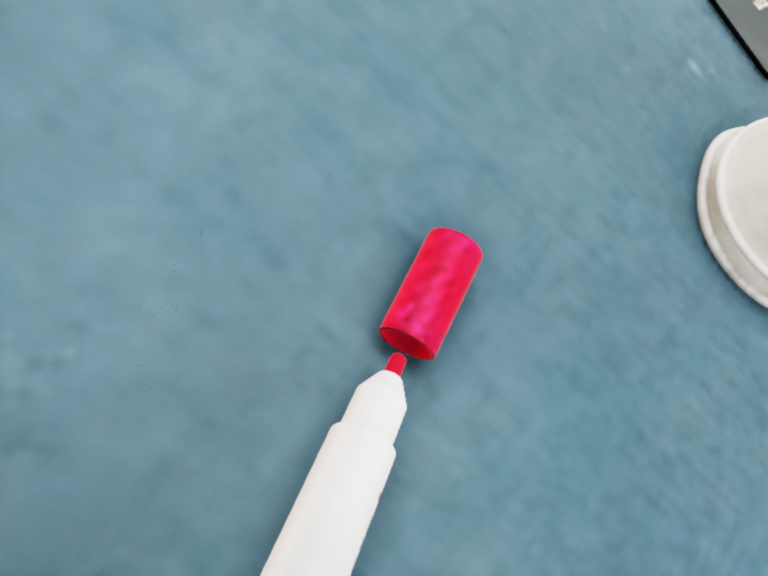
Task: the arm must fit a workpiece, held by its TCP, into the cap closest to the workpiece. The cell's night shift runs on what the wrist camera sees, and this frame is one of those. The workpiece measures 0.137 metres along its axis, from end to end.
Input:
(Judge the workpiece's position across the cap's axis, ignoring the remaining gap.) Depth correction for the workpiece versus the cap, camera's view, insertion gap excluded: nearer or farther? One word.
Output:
farther

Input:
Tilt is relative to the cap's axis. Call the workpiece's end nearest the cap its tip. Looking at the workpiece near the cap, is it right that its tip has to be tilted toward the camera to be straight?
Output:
Yes

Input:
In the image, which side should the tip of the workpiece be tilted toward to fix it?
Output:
Right

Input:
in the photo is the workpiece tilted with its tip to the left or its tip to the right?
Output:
left
